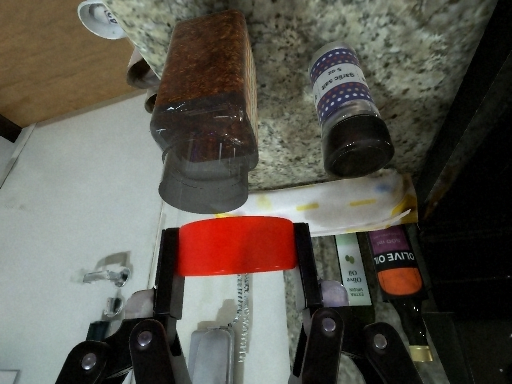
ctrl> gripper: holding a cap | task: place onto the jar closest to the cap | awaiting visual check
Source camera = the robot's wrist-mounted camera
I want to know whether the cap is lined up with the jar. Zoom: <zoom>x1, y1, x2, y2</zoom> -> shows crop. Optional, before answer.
<zoom>90, 110, 340, 360</zoom>
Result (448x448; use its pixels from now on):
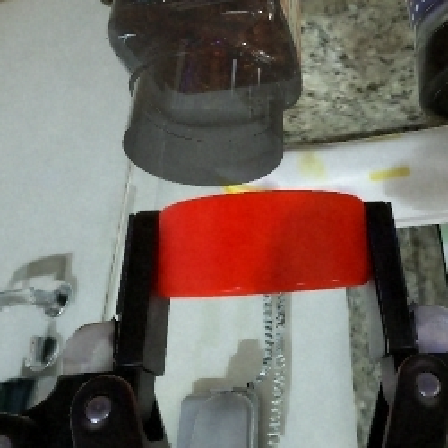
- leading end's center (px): (263, 208)
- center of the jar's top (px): (205, 154)
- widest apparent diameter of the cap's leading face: 204 px
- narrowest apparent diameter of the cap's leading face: 32 px
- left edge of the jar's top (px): (122, 149)
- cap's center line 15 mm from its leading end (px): (265, 263)
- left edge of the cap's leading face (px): (160, 212)
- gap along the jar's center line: 0.0225 m
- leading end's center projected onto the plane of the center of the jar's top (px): (264, 139)
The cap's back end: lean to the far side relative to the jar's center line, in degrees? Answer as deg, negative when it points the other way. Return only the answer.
13
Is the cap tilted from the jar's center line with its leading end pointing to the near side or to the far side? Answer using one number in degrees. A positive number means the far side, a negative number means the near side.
-13
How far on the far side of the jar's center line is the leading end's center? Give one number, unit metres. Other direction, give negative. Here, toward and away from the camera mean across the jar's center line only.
-0.0109
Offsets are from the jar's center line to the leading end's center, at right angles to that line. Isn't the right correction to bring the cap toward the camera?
No
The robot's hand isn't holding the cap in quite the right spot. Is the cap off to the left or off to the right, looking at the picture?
It's off to the right.
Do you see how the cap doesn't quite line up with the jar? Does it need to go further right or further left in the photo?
It needs to go further left.
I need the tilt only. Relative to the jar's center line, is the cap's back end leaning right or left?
right
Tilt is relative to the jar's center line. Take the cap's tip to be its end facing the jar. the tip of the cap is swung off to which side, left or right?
left
